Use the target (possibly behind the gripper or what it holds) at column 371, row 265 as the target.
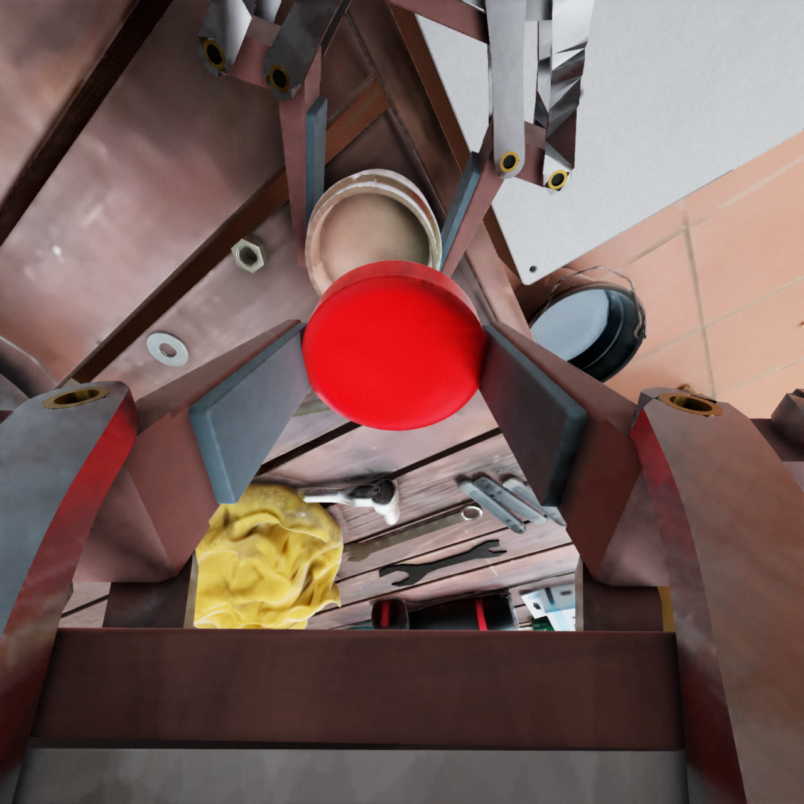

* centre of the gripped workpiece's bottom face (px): (395, 346)
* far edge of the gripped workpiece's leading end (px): (384, 407)
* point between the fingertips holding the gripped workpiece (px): (395, 349)
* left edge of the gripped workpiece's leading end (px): (310, 334)
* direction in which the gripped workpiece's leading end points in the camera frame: [0.01, -0.67, 0.74]
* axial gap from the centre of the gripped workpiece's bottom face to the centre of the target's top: 34.5 mm
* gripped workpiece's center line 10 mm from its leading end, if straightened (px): (395, 362)
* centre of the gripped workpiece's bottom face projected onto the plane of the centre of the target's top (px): (397, 307)
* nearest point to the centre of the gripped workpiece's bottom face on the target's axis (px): (362, 297)

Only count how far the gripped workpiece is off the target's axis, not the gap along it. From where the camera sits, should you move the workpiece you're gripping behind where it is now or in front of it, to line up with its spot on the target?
In front

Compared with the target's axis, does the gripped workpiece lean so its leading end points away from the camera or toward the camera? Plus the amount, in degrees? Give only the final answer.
4 degrees toward

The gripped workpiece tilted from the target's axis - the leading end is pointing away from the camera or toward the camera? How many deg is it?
4 degrees toward

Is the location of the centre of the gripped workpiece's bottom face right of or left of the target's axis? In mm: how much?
12.3 mm right

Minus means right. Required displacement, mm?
12.3 mm
